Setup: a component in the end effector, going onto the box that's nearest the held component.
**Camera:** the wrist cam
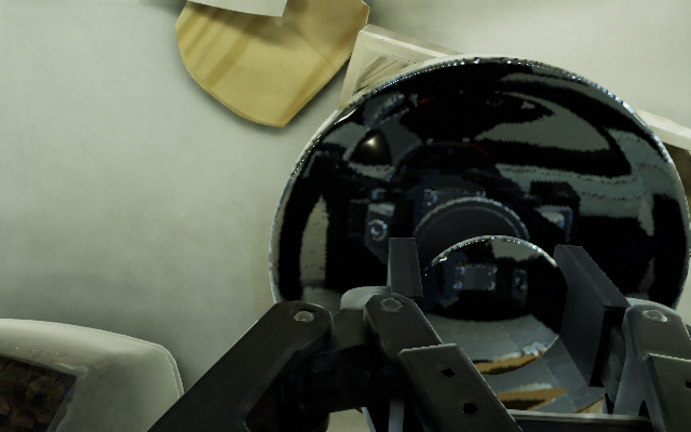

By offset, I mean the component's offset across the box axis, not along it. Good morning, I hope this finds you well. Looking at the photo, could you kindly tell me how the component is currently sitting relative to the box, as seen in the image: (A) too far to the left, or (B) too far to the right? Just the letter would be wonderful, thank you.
A
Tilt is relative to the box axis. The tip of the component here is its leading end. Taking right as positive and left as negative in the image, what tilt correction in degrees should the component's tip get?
2.8°
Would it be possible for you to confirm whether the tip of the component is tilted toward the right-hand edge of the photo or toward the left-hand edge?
It is tilted toward the left-hand edge.
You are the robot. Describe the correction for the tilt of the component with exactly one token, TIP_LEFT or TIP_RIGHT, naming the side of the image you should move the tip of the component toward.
TIP_RIGHT
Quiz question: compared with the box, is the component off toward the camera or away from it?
Toward it
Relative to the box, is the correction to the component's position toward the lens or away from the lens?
Away from the lens
